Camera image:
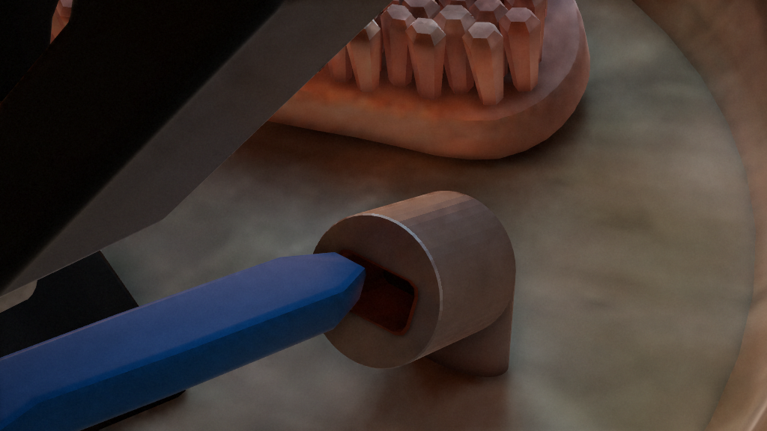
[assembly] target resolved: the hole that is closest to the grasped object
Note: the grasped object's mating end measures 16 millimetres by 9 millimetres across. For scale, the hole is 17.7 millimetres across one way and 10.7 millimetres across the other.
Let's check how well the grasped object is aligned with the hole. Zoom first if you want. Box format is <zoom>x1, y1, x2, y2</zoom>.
<zoom>140, 111, 460, 431</zoom>
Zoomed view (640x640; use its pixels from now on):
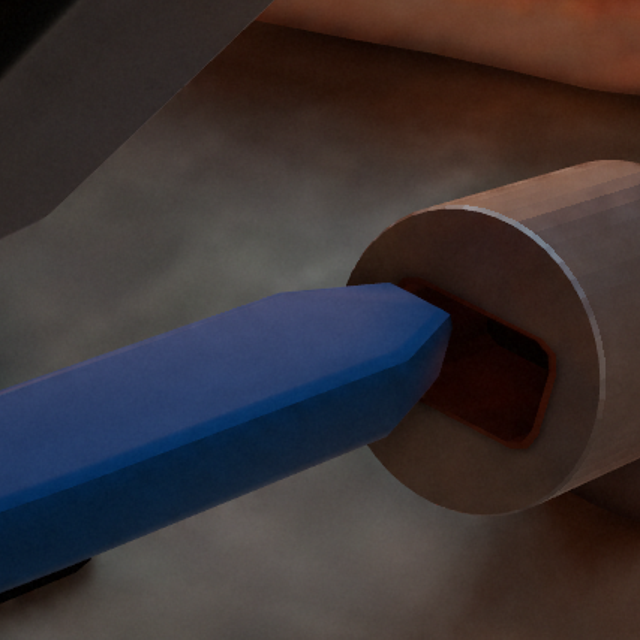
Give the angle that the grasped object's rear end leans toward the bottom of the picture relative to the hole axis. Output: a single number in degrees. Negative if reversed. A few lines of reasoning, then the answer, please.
Leading end at (411, 334)
50 mm back along its center line: (73, 463)
If it were straight, that would be at (72, 451)
The difference has a component of 11.3 px toward the bottom of the picture
At about 12.34 px/mm, that's 11.3 / 12.34 = 0.9 mm
Its rear end leans asin(0.9 / 50) = 1° that way, so its leading end points toward the top of the picture
Final answer: 1
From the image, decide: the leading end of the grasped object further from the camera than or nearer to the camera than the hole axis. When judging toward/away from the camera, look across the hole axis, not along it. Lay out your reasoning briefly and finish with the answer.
Leading end at (411, 334), hole at (464, 362)
Gap along the axis ≈ 2.6 mm
Pushed straight in, it lands at (427, 328)
Its miss has a component of 23.8 px further from the camera
Scale that way ≈ 8.63 px/mm
Offset = 23.8 / 8.63 = 2.8 mm
Final answer: further
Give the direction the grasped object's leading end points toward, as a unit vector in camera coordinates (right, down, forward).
[0.53, -0.18, 0.83]
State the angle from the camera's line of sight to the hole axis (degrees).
35 deg
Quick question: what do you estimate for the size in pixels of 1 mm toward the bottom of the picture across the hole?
10.6
